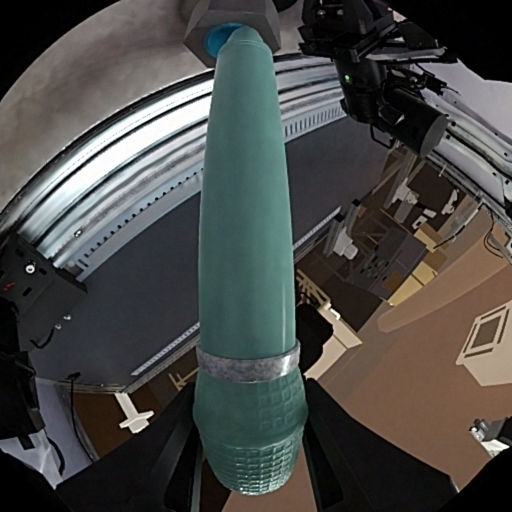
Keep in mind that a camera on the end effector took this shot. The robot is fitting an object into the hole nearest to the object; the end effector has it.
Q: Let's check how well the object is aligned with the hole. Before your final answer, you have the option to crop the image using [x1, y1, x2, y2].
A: [100, 0, 350, 250]
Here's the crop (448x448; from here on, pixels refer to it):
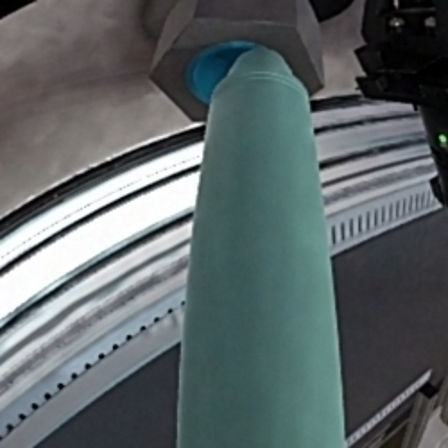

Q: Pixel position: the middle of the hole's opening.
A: (237, 77)

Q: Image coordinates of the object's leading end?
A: (260, 66)

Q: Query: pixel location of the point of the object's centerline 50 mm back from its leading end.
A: (258, 147)

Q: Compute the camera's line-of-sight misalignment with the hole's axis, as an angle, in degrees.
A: 39.5°

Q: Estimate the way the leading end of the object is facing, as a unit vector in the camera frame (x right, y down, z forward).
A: [-0.02, -1.00, 0.08]

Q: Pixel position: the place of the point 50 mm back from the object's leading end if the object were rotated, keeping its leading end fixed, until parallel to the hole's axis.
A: (255, 164)

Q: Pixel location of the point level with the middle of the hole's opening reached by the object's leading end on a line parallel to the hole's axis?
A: (260, 61)

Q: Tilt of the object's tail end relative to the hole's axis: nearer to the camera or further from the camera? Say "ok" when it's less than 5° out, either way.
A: nearer

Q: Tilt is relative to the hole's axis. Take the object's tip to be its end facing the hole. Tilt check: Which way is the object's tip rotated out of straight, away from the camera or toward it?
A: The tip is rotated 9.0° away from the camera.

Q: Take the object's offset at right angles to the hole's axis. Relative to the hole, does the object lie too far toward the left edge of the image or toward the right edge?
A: It lies too far toward the right edge.

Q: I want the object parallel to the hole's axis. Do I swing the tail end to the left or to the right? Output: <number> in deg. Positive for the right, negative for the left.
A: -0.5

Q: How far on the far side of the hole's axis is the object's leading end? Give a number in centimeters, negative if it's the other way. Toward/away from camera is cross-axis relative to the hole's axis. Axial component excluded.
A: -0.91

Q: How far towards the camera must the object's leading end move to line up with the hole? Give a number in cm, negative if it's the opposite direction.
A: -0.91
